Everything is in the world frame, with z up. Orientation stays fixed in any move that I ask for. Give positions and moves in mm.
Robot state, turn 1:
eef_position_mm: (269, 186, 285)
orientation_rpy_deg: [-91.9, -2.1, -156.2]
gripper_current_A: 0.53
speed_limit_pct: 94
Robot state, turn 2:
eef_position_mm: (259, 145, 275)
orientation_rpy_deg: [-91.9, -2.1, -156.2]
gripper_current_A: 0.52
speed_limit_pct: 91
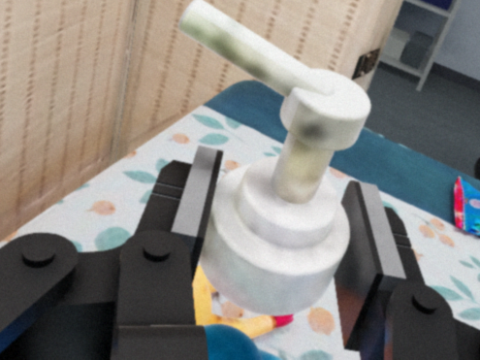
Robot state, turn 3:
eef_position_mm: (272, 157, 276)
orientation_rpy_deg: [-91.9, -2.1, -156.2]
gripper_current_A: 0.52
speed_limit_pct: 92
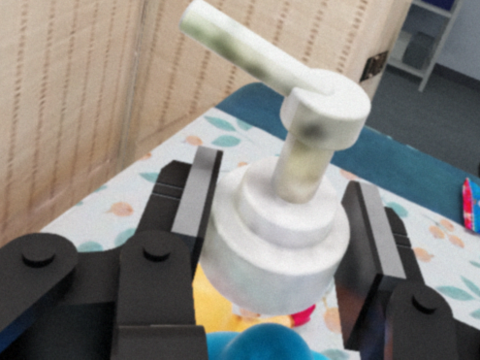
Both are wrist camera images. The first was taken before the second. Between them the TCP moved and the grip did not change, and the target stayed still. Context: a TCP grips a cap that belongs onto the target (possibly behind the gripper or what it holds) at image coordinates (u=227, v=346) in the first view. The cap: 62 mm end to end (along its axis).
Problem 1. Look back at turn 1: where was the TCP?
(269, 186, 285)
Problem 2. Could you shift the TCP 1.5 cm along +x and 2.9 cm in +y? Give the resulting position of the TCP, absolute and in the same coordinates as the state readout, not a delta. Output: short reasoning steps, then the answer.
Now at (272, 157, 276)
Move by (15, 29, 0)
x: 272 + 15 = 287
y: 157 + 29 = 186
z: 276 + 0 = 276
=> (287, 186, 276)
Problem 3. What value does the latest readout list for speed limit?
92%
